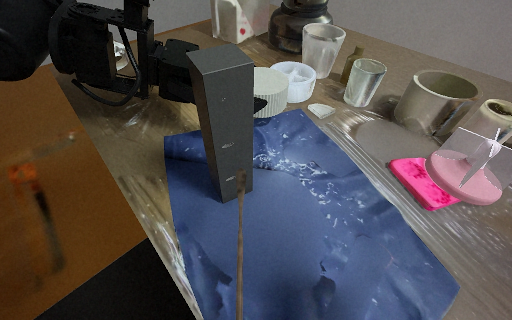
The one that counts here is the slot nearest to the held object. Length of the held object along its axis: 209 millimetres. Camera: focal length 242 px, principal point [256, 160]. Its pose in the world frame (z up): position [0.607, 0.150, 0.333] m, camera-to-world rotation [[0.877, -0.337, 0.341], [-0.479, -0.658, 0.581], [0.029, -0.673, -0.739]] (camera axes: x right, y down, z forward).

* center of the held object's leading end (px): [241, 167]
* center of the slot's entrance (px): [227, 145]
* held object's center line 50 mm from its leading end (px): [240, 216]
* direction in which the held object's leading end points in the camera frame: [-0.03, -0.73, 0.68]
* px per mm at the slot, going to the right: 1.0
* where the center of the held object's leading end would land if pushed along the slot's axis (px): [227, 147]
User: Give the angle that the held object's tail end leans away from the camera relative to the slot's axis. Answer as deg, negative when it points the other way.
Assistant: -10
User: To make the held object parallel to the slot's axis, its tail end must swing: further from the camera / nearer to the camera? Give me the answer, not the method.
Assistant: further
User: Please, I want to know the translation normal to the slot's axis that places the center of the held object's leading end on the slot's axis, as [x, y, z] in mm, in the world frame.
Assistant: [0.3, 0.0, 2.1]
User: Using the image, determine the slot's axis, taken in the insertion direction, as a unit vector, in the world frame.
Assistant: [0.00, 1.00, 0.00]
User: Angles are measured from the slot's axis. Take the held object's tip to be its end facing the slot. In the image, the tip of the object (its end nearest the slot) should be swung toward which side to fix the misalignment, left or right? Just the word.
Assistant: left
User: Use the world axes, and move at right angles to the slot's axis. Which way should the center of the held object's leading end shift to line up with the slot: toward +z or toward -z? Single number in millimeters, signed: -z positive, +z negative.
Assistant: -2.1
